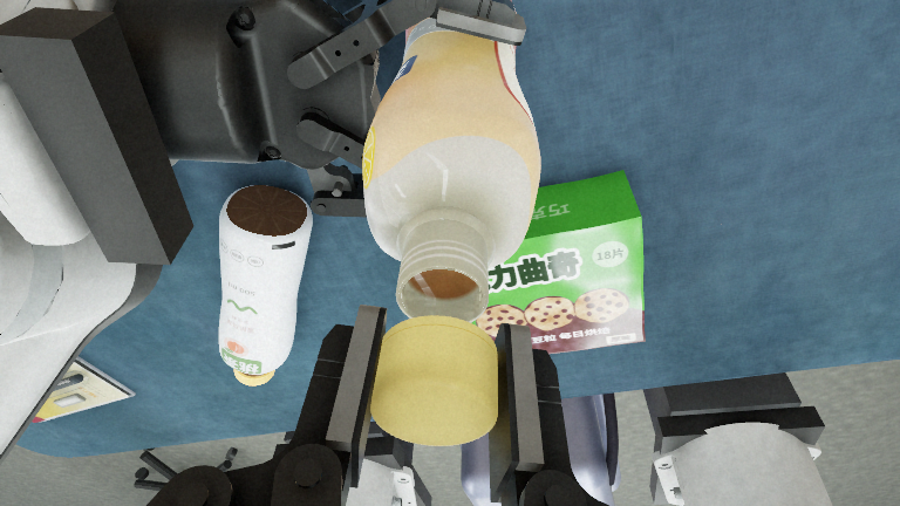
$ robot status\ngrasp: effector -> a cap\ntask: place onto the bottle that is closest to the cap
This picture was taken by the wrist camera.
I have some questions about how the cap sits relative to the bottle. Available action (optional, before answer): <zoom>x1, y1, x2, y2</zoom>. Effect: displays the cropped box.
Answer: <zoom>310, 170, 570, 430</zoom>
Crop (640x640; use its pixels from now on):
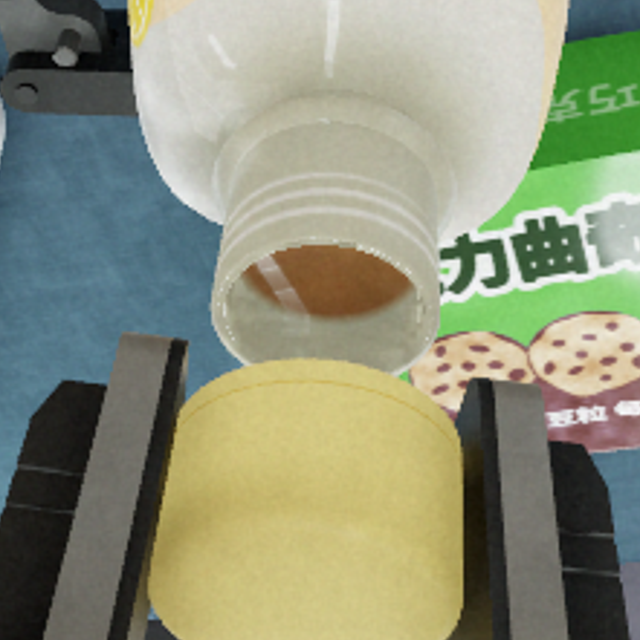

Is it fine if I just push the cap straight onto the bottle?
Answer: No. Shift the cap 5.0 mm nearer to the camera. Then guide it straight on.

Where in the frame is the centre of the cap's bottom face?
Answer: (316, 450)

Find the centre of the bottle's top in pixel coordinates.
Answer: (325, 318)

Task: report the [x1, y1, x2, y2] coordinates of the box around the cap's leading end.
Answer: [171, 356, 460, 529]

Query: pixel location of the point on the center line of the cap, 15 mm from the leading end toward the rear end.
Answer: (306, 576)

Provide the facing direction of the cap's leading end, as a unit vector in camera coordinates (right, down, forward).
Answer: [0.05, -0.68, 0.73]

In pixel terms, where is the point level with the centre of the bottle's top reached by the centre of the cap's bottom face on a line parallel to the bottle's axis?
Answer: (323, 346)
